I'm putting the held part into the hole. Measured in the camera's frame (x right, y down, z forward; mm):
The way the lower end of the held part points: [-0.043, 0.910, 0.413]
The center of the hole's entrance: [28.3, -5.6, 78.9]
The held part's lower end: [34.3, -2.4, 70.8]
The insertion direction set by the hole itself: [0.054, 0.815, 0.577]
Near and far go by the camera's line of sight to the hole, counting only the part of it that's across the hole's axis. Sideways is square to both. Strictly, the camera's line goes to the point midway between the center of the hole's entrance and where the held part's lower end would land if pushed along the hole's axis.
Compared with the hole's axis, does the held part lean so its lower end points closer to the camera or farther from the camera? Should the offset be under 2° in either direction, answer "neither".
closer
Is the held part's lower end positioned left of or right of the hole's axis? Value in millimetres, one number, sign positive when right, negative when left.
9
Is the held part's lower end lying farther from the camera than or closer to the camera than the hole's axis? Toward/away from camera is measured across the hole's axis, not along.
closer
